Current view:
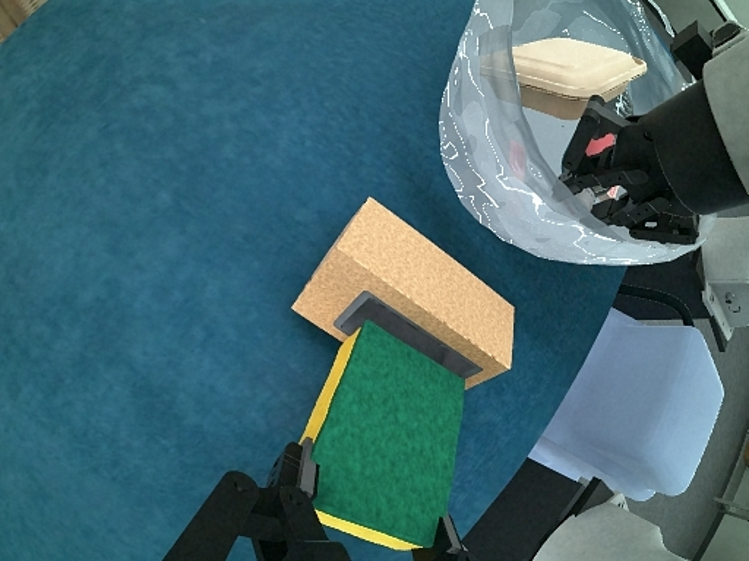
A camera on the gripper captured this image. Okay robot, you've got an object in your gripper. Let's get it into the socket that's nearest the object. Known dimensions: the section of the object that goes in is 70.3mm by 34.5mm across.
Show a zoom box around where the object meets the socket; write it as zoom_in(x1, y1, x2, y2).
zoom_in(230, 161, 630, 561)
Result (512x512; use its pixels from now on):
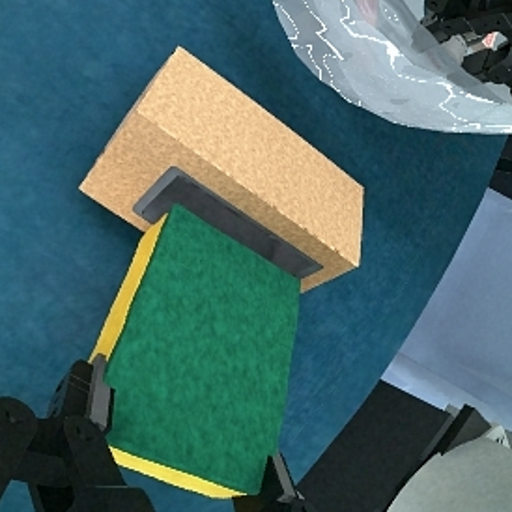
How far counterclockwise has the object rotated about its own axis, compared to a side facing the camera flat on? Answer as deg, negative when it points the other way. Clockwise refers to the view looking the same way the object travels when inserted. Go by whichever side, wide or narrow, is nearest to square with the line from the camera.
-26
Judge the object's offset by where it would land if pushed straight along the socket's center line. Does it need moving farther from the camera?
No.
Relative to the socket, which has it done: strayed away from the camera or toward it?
away
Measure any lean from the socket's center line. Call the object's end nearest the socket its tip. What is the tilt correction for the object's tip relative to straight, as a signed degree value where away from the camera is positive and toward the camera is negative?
-5°
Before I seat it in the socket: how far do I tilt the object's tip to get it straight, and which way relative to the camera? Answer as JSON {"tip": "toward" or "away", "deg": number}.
{"tip": "toward", "deg": 5}
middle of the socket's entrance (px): (226, 239)
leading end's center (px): (220, 258)
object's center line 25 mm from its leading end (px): (208, 303)
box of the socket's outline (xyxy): [138, 173, 314, 290]
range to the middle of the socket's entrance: 20.0 cm
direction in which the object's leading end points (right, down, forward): [0.26, -0.59, 0.76]
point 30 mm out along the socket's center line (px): (207, 296)
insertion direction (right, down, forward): [0.30, -0.65, 0.70]
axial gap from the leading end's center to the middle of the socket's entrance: 3 mm
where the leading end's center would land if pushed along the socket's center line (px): (222, 254)
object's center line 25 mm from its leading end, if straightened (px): (205, 304)
